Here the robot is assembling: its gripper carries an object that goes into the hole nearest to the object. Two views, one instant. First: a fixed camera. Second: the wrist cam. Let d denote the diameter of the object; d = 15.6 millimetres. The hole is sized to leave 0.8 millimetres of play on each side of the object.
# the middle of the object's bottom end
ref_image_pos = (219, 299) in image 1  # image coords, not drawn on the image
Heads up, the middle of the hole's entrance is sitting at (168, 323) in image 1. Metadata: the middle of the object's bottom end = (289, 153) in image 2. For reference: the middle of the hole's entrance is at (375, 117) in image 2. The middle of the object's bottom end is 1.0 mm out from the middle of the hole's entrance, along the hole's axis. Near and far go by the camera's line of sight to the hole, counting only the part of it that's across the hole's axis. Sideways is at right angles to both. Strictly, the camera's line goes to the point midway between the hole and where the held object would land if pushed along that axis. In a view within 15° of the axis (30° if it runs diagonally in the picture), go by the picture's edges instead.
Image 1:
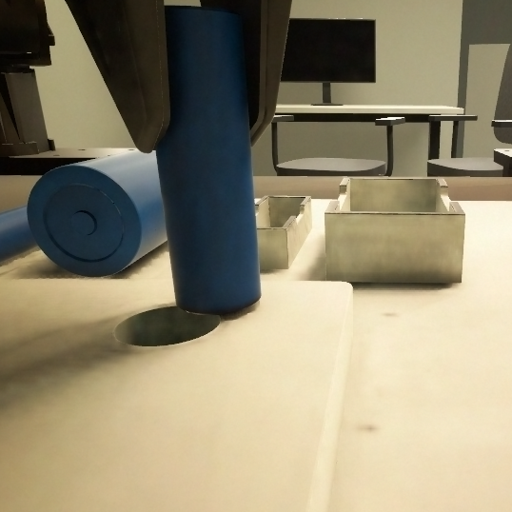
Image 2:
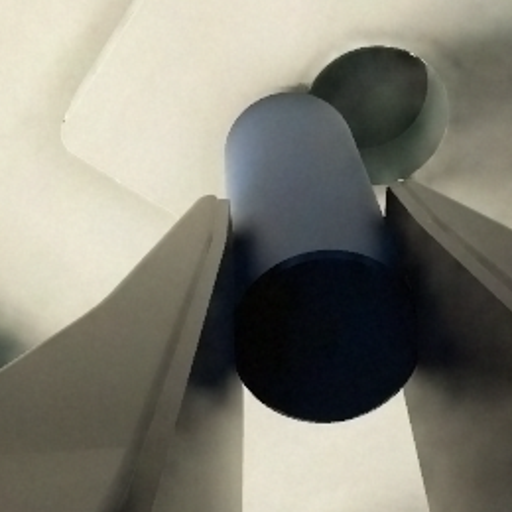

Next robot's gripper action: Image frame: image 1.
Shift the object 9.2 mm to the left and 6.3 mm nearer to the camera. Then push it straight in.
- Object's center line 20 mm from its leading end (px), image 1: (209, 194)
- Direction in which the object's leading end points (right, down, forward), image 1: [-0.01, 0.93, 0.36]
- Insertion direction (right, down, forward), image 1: [-0.01, 0.94, 0.34]
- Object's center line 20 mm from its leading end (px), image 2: (301, 213)
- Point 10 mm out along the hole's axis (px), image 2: (386, 143)
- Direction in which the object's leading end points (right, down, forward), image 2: [-0.04, -0.36, 0.93]
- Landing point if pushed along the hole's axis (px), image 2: (288, 151)
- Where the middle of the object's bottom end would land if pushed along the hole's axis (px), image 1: (220, 304)
